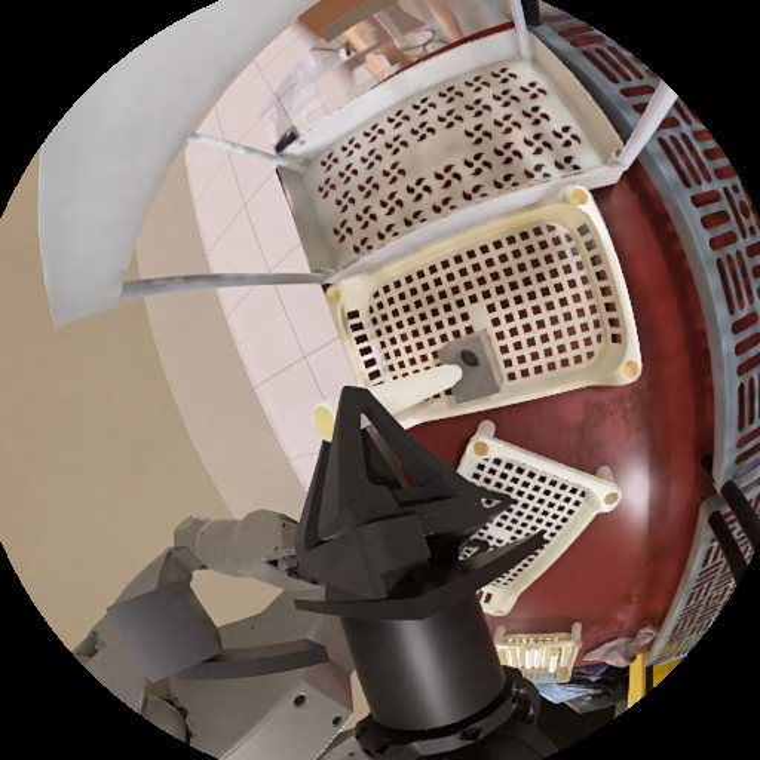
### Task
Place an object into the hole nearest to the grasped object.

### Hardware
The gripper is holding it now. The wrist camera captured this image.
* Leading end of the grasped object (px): (454, 373)
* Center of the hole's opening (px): (465, 363)
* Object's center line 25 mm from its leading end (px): (441, 378)
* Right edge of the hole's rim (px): (479, 365)
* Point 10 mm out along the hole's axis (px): (463, 365)
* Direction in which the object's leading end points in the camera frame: [0.64, -0.19, 0.74]
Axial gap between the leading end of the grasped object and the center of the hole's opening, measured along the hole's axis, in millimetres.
Unclear at this size: roughly 8 to 35 mm. A closer look would help.
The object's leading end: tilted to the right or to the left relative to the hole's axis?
Right
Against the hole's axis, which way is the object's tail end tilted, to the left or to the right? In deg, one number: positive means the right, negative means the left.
-12.7
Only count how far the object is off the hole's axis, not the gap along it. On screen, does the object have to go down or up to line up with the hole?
Up
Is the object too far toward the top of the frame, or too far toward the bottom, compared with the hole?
Too far toward the bottom
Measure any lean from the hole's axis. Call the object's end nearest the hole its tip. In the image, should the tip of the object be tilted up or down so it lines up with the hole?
up
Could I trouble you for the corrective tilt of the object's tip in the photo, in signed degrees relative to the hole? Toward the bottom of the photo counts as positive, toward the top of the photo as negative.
-3.2°
